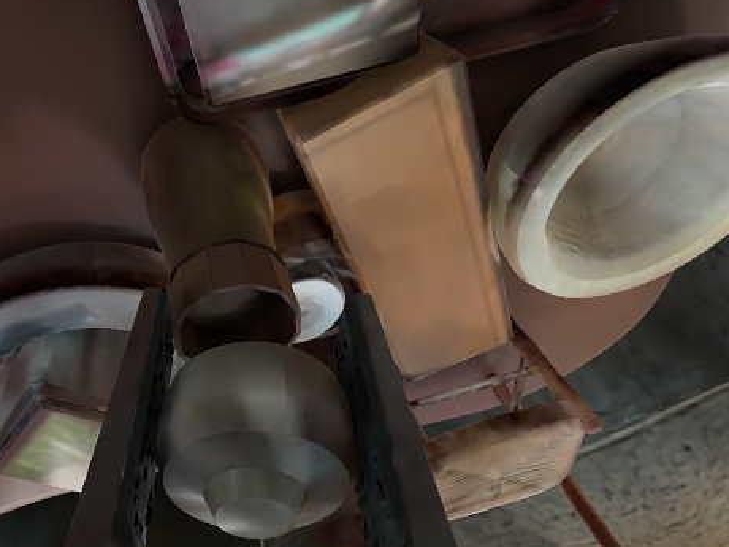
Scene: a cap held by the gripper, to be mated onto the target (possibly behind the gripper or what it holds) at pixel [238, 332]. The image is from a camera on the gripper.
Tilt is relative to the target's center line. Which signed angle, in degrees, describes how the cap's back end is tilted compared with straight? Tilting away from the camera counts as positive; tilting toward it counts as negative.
-4.7°

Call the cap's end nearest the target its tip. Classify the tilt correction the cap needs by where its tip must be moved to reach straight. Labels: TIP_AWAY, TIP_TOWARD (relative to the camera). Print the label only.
TIP_TOWARD

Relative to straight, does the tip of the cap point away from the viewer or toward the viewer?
away

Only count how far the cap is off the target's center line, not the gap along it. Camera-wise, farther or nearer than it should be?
Nearer

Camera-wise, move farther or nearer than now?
Farther

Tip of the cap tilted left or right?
Right

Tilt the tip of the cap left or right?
Left

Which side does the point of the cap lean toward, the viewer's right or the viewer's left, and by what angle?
The viewer's right, 10.5°
